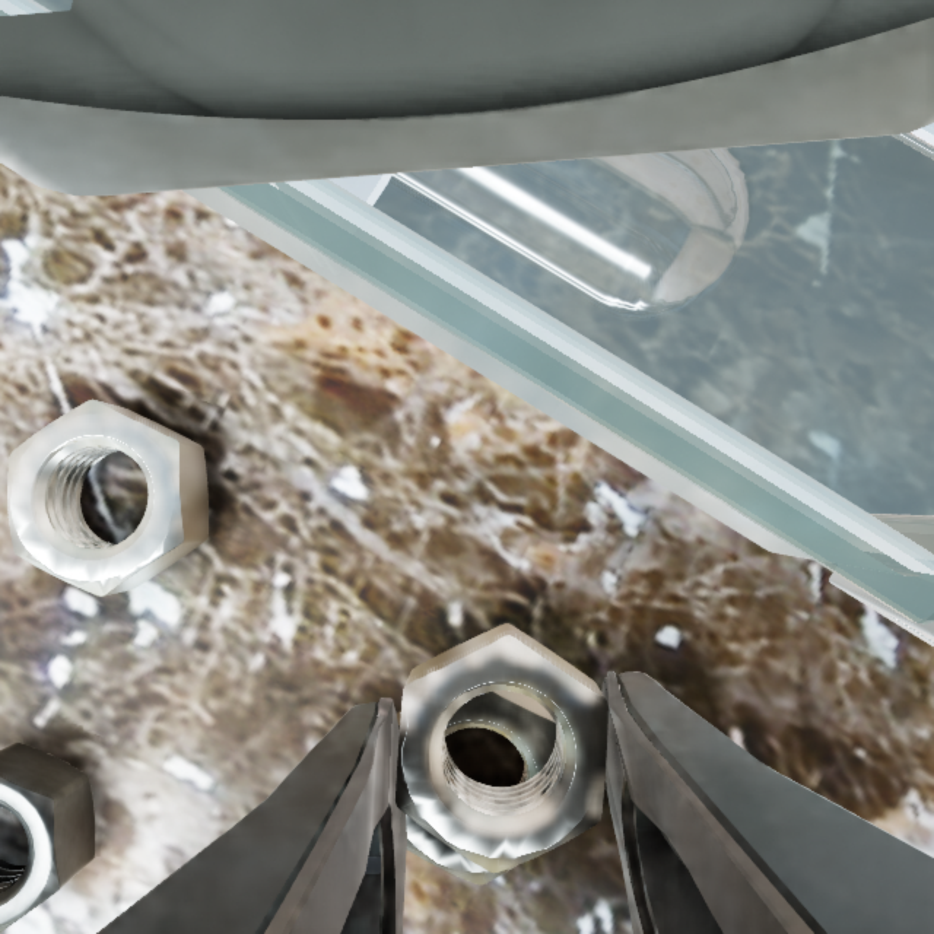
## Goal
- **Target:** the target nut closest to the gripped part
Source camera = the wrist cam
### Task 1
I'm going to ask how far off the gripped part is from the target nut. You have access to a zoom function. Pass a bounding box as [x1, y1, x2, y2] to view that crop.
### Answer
[280, 424, 790, 934]
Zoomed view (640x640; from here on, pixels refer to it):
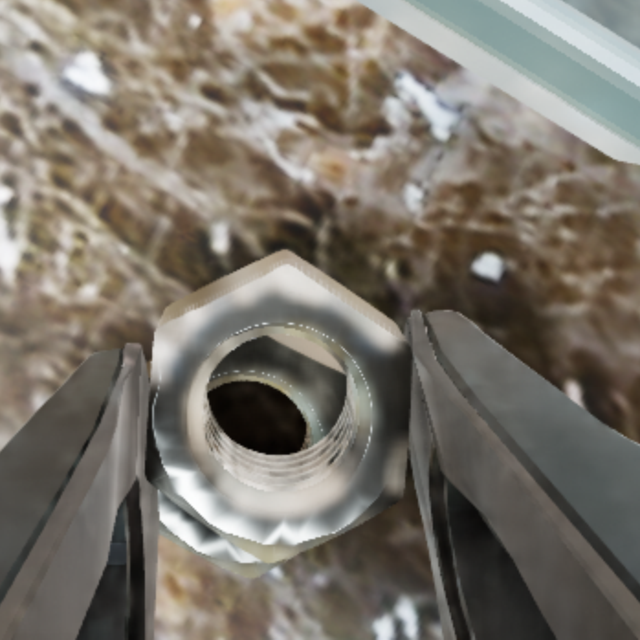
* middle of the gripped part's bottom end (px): [276, 381]
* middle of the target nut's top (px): [244, 452]
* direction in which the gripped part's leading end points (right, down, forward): [0.02, 0.04, 1.00]
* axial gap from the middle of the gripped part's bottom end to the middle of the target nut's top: 3.5 mm
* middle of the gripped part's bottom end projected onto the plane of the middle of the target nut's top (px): [275, 372]
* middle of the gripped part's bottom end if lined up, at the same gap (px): [243, 463]
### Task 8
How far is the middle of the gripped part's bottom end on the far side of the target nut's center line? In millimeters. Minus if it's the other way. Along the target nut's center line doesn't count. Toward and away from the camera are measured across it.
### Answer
-8.3
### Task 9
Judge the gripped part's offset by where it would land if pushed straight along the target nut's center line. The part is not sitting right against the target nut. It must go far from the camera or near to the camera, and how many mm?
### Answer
Far from the camera, by 8.3 mm.
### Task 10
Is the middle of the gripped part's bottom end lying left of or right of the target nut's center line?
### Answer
right
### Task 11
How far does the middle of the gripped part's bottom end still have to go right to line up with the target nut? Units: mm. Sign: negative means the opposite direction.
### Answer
-3.3
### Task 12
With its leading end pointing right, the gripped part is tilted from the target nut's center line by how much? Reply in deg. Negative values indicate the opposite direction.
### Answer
0
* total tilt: 0°
